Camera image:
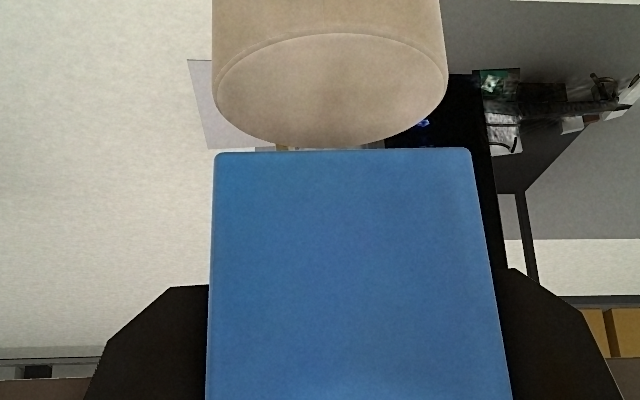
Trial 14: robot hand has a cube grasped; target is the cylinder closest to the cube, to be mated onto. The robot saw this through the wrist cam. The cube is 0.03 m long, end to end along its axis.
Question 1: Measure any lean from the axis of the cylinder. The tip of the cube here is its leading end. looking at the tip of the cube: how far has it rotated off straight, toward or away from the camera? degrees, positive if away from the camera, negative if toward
+8°

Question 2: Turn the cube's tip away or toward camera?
toward

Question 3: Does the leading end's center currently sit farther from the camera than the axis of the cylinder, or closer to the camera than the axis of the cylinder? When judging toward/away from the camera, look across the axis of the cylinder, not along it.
farther

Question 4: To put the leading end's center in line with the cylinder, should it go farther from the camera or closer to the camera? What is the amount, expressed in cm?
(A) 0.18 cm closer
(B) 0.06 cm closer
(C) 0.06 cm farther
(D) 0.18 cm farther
A
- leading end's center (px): [337, 212]
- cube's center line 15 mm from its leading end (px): [344, 331]
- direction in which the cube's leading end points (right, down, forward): [-0.04, -0.87, 0.50]
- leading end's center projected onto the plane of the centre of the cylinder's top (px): [330, 107]
